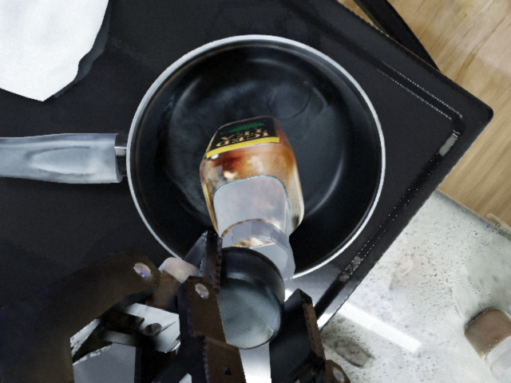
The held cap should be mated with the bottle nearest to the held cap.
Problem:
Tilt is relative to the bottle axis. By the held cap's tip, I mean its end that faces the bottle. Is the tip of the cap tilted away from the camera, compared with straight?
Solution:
No
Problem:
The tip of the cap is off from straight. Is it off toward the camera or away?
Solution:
toward
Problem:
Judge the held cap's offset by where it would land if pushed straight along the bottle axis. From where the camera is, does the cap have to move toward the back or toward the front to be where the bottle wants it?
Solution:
front
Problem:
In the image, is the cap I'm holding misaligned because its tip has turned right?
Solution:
Yes
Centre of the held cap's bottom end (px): (240, 284)
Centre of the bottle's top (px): (255, 270)
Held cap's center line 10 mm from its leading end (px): (237, 300)
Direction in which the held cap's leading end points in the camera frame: [0.08, -0.44, 0.89]
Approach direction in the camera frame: [-0.01, -0.35, 0.94]
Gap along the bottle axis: 5 mm
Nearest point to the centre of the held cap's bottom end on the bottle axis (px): (255, 276)
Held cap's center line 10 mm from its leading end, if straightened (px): (240, 298)
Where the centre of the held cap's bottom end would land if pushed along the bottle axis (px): (241, 277)
